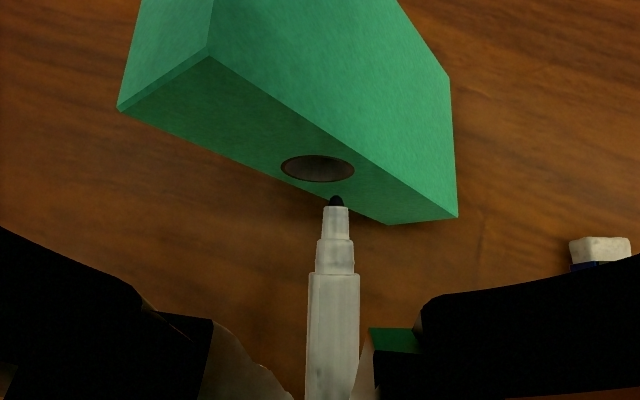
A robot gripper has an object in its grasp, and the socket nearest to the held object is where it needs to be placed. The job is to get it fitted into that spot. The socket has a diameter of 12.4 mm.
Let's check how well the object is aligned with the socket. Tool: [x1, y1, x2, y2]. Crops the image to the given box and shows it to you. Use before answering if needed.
[230, 40, 570, 380]
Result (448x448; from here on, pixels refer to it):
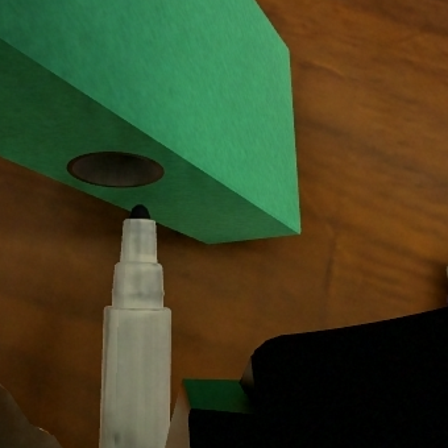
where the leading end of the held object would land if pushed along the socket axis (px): [140, 180]
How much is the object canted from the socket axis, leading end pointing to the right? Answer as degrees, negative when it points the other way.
-1
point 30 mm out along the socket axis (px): [103, 392]
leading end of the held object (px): [139, 204]
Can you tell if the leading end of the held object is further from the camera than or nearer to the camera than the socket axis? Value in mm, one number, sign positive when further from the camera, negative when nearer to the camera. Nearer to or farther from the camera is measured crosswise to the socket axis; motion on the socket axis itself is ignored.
+3.3
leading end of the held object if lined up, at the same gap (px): [114, 196]
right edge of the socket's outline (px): [158, 173]
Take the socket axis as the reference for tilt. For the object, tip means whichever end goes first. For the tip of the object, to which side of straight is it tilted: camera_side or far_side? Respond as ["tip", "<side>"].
["tip", "camera_side"]
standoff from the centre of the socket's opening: 3.9 mm
